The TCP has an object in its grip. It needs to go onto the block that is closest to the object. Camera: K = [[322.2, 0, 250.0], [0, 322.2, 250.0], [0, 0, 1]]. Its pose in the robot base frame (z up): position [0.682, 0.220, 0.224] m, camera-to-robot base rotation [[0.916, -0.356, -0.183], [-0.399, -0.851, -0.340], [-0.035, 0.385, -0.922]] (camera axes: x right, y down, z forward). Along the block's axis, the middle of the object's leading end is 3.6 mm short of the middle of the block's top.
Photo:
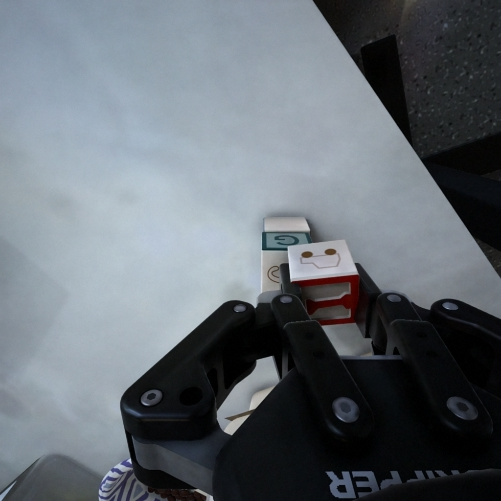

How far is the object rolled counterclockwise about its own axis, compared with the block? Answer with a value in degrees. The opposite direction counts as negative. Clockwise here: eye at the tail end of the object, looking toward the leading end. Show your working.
Across its leading end, its midline runs from (290, 268) to (345, 261)
Matched to the block, that would run from (290, 264) to (345, 265)
So it's rolled about 9° counterclockwise
=> 9
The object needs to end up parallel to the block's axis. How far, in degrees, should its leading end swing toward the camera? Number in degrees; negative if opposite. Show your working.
If it were straight, the object would be seen about 27° from end-on
It's seen about 37° from end-on
Its tail end leans 37 - 27 = 10° away from the camera, so its leading end points toward the camera
=> -10
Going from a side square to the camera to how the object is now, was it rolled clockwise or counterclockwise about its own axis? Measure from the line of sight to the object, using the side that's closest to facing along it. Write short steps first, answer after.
Across its leading end, its midline runs from (290, 268) to (345, 261)
Square to the camera, that would run from (290, 270) to (345, 259)
So it's rolled about 6° clockwise
=> clockwise
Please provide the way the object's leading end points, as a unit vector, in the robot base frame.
[0.09, 0.17, -0.98]
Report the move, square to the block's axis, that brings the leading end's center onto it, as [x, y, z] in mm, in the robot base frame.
[-17.6, -0.8, 0.0]
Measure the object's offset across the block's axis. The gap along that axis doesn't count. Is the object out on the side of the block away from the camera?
No
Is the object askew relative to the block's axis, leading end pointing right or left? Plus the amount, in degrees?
right, 4°
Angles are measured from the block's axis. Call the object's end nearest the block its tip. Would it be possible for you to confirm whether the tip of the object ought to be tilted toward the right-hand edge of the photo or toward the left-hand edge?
It ought to be tilted toward the left-hand edge.
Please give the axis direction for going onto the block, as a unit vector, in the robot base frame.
[0.00, 0.00, -1.00]
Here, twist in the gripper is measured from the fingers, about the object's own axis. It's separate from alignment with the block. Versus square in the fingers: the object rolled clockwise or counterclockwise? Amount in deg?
counterclockwise, 9°
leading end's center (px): (317, 265)
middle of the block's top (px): (287, 274)
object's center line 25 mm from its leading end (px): (324, 295)
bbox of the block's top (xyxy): [260, 249, 316, 297]
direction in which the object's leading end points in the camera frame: [0.05, -0.55, 0.83]
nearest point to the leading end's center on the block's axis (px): (288, 277)
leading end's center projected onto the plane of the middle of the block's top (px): (316, 262)
